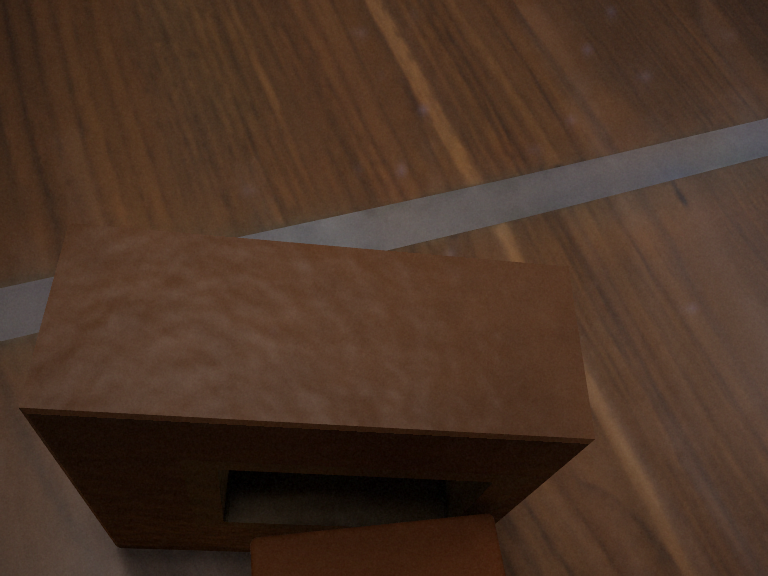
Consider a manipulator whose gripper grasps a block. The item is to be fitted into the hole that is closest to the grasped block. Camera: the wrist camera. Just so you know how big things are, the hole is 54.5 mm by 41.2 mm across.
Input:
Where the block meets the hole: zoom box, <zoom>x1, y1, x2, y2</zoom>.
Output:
<zoom>130, 106, 600, 576</zoom>
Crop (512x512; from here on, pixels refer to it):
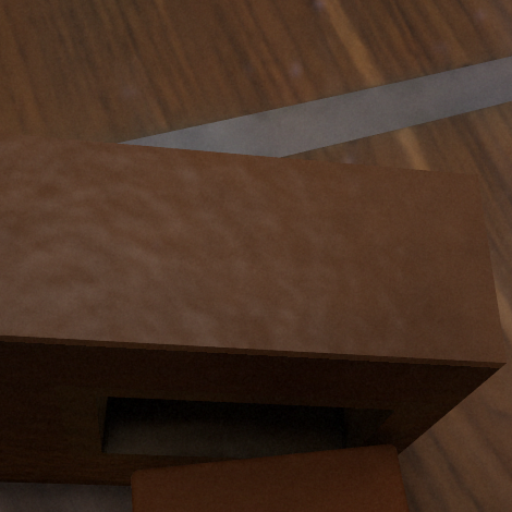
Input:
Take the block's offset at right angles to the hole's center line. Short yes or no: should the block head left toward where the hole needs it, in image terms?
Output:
Yes
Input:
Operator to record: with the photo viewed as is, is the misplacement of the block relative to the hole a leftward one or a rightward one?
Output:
Rightward
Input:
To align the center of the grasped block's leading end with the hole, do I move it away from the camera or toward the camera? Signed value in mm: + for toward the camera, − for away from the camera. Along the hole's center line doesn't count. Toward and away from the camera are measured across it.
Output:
17
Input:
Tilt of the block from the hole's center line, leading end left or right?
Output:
Left
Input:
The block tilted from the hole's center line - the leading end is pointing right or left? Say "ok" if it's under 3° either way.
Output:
Left
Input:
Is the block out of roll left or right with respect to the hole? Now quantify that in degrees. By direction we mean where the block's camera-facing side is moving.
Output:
Left, 1°
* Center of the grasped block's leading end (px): x=255, y=479
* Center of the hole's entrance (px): x=236, y=433
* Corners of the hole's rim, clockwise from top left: x=95, y=396, x=396, y=409, x=345, y=461, x=101, y=453
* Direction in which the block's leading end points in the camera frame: [-0.14, -0.85, 0.52]
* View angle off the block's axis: 78°
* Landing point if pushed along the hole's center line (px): x=255, y=454
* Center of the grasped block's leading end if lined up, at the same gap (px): x=235, y=460
